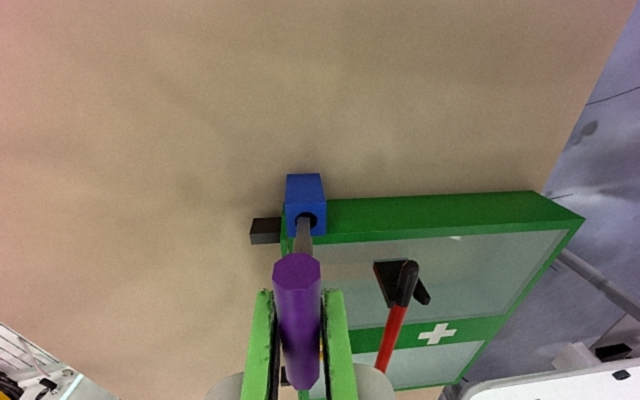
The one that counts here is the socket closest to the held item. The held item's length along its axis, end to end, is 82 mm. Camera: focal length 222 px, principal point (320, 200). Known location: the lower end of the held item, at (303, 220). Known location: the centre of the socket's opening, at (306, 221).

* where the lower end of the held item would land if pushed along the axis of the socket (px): (303, 218)

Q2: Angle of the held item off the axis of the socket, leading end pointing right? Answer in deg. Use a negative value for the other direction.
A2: +3

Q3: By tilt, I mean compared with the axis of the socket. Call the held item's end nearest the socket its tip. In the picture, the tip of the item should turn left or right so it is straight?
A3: left
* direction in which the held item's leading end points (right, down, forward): [-0.05, -0.51, 0.86]
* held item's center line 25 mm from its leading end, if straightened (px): (305, 245)
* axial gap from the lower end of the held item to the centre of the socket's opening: 2.4 mm
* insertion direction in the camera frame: [-0.10, -0.52, 0.85]

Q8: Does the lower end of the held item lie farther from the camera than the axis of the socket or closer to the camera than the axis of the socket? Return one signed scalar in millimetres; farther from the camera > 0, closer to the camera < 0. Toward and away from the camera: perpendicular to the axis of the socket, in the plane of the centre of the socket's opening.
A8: -3.0

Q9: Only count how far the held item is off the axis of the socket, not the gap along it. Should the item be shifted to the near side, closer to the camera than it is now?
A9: No
